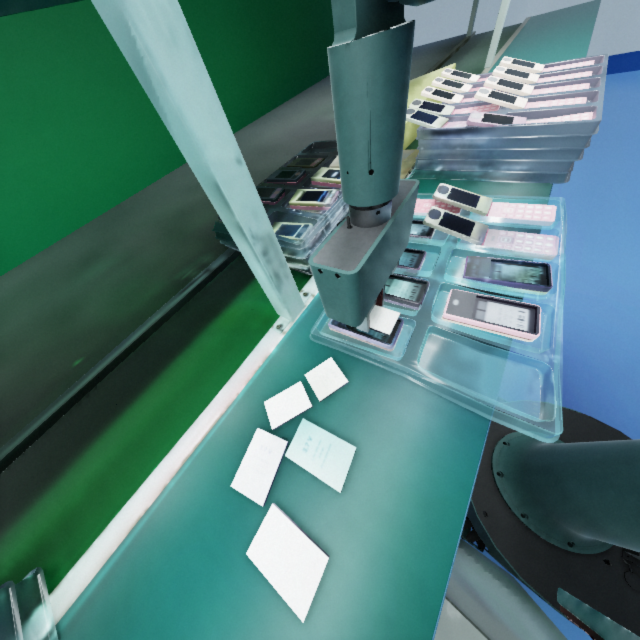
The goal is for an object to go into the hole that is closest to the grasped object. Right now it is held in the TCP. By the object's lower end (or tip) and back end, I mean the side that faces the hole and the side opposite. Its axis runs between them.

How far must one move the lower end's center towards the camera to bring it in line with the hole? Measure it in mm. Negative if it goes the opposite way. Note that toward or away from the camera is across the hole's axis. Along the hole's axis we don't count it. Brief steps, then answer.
Lower end at [373, 317], hole at [373, 324]
Gap along the axis ≈ 8.7 mm
Pushed straight in, it lands at [373, 320]
Its miss has a component of 3.8 px further from the camera
Scale that way ≈ 0.55 px/mm
Offset = 3.8 / 0.55 = 6.9 mm
Answer: 6.9
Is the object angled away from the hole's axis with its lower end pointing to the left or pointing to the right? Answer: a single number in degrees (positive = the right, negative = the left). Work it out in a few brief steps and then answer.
Lower end at [373, 317]
10 mm back along its center line: [373, 313]
If it were straight, that would be at [372, 313]
The difference has a component of 0.2 px to the right
At about 0.7 px/mm, that's 0.2 / 0.7 = 0.3 mm
Its back end leans asin(0.3 / 10) = 2° that way, so its lower end points to the left
Answer: -2
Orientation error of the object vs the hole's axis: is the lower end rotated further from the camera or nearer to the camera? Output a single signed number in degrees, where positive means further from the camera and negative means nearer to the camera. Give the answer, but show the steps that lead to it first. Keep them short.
Lower end at [373, 317]
10 mm back along its center line: [373, 313]
If it were straight, that would be at [372, 313]
The difference has a component of 0.1 px further from the camera
At about 0.55 px/mm, that's 0.1 / 0.55 = 0.2 mm
Its back end leans asin(0.2 / 10) = 1° that way, so its lower end points nearer to the camera
Answer: -1
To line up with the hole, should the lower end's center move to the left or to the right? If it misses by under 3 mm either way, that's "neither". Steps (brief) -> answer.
Lower end at [373, 317], hole at [373, 324]
Gap along the axis ≈ 8.7 mm
Pushed straight in, it lands at [373, 320]
Its miss has a component of 0.2 px to the left
Scale that way ≈ 0.67 px/mm
Offset = 0.2 / 0.67 = 0.3 mm
Answer: neither
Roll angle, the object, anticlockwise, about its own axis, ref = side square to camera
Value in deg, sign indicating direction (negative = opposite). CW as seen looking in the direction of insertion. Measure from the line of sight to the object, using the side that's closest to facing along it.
-23
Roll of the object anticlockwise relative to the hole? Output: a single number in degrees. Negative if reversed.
-2
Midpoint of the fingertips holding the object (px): [370, 316]
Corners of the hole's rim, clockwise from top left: [358, 307], [401, 320], [391, 344], [346, 328]
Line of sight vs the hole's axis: 32°
